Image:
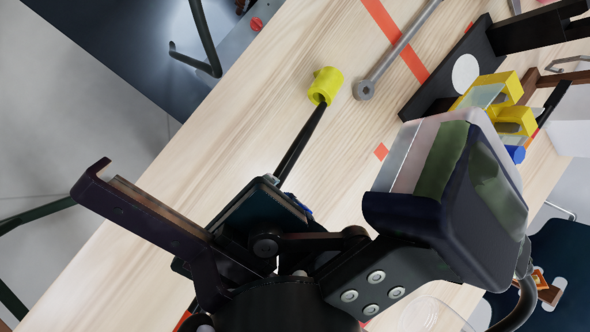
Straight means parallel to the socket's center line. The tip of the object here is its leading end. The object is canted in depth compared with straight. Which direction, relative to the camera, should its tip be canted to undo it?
Toward the camera
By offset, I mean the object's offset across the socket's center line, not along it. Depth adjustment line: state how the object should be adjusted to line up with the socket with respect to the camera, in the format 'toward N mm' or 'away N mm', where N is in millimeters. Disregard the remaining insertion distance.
away 4.2 mm
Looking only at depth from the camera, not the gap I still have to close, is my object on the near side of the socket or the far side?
It's on the near side.
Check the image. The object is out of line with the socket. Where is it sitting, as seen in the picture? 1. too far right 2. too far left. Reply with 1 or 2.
1
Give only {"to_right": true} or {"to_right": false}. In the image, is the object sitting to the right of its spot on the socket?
{"to_right": true}
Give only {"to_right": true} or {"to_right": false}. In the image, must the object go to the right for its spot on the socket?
{"to_right": false}
